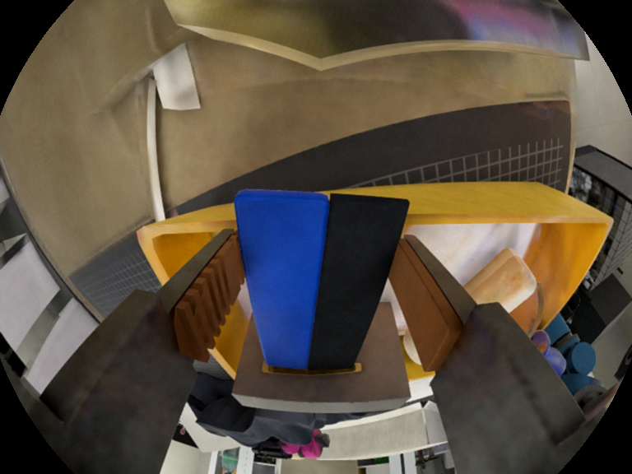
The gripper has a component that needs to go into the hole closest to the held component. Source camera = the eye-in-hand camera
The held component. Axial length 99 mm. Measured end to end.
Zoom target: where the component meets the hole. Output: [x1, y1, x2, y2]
[180, 90, 480, 390]
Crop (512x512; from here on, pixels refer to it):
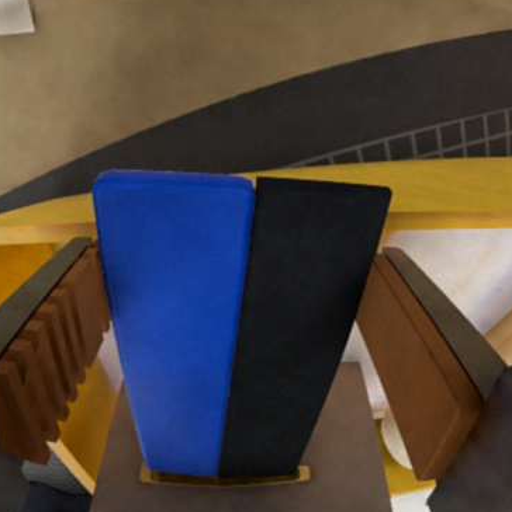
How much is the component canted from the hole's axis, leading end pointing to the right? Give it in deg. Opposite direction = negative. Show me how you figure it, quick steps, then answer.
Leading end at (221, 471)
50 mm back along its center line: (233, 382)
If it were straight, that would be at (217, 379)
The difference has a component of 15.8 px to the right
At about 4.48 px/mm, that's 15.8 / 4.48 = 3.5 mm
Its back end leans asin(3.5 / 50) = 4° that way, so its leading end points to the left
Final answer: -4
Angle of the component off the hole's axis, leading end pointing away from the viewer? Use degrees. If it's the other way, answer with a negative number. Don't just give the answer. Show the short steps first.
Leading end at (221, 471)
50 mm back along its center line: (233, 382)
If it were straight, that would be at (217, 379)
The difference has a component of 2.9 px toward the viewer
At about 3.48 px/mm, that's 2.9 / 3.48 = 0.8 mm
Its back end leans asin(0.8 / 50) = 1° that way, so its leading end points away from the viewer
Final answer: +1
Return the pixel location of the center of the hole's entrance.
(224, 476)
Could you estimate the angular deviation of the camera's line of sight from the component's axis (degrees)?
24
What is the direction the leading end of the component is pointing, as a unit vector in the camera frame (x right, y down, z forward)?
[-0.07, 0.82, 0.57]
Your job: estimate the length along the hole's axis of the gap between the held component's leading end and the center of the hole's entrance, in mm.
4.4
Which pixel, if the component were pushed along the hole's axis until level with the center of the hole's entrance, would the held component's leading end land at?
(222, 476)
